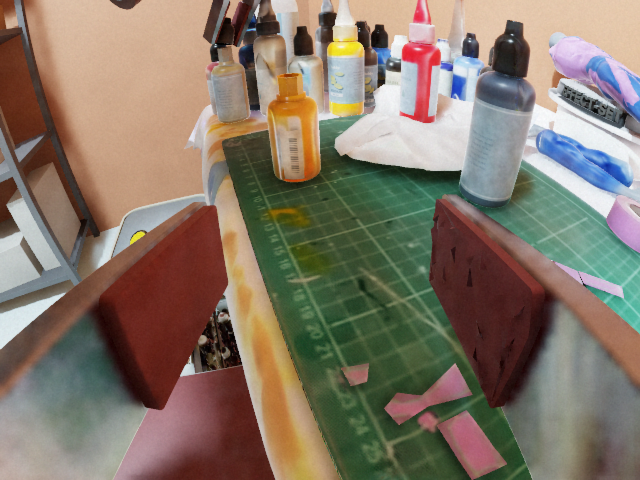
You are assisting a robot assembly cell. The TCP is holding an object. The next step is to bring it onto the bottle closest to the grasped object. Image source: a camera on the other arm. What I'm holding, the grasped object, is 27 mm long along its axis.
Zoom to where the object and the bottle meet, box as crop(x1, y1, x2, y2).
crop(180, 0, 280, 100)
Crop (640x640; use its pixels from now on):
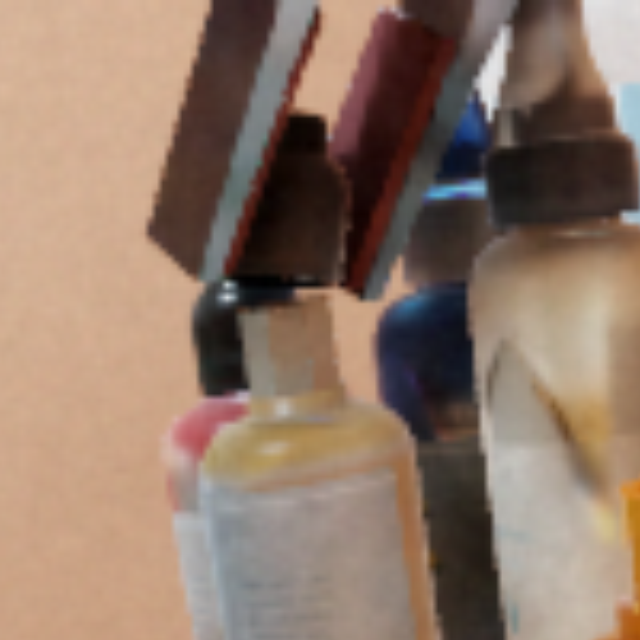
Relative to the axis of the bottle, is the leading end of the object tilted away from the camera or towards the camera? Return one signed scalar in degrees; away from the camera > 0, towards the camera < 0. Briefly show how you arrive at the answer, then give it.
If it were straight, the object would be seen about 86° from end-on
It's seen about 97° from end-on
Its tail end leans 97 - 86 = 11° away from the camera, so its leading end points towards the camera
Answer: -11
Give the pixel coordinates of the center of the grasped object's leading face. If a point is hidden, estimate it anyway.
(276,282)
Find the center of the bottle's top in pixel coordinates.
(284,303)
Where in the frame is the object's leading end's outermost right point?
(339,286)
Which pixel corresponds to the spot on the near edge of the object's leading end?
(278,275)
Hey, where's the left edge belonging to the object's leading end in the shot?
(212,279)
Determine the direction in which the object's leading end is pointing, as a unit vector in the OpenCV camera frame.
[-0.14, 0.89, 0.42]
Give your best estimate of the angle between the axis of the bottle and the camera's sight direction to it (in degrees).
85 degrees
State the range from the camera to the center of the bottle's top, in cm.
34.3 cm
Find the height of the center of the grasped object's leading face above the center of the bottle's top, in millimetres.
3.6 mm
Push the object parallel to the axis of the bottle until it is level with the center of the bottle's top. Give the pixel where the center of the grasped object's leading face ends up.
(279,304)
